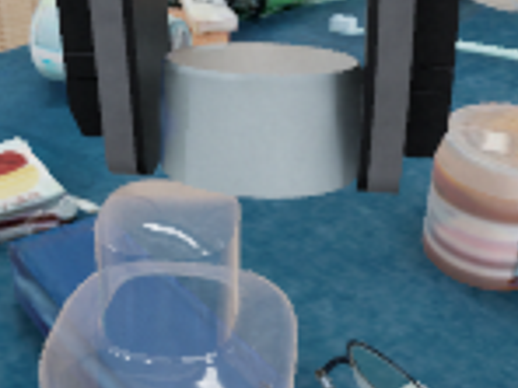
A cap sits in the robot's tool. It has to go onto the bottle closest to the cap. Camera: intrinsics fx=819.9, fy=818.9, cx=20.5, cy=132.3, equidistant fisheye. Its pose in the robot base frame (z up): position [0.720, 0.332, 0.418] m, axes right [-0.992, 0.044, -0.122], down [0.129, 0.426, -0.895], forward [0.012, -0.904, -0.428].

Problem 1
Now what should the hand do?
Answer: Swing the cap's top 3° left and 12° towards the camera, pivoting on its lower end. Shift the cap 15.9 mm left and 2.3 mm away from the camera. Then guide it straight on.
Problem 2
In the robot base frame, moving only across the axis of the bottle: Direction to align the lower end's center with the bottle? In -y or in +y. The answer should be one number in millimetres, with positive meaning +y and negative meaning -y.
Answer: -6.1
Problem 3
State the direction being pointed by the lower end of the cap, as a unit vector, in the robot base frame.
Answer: [0.09, 0.19, -0.98]
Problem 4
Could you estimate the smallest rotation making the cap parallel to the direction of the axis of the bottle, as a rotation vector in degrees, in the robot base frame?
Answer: [-11, 5, 0]
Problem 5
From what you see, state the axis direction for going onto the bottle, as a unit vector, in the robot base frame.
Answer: [0.00, 0.00, -1.00]
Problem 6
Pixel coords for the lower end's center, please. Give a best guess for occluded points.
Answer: [258, 164]
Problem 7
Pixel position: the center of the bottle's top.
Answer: [167, 215]
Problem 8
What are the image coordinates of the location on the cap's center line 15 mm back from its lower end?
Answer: [262, 76]
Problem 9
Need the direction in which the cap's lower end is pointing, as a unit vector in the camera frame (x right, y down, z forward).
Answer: [0.03, 0.97, 0.25]
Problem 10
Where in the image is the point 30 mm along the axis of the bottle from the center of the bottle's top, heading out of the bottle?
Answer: [159, 57]
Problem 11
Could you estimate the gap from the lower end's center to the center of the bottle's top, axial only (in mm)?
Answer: 11.1 mm
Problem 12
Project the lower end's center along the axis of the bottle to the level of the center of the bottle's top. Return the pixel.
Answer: [257, 220]
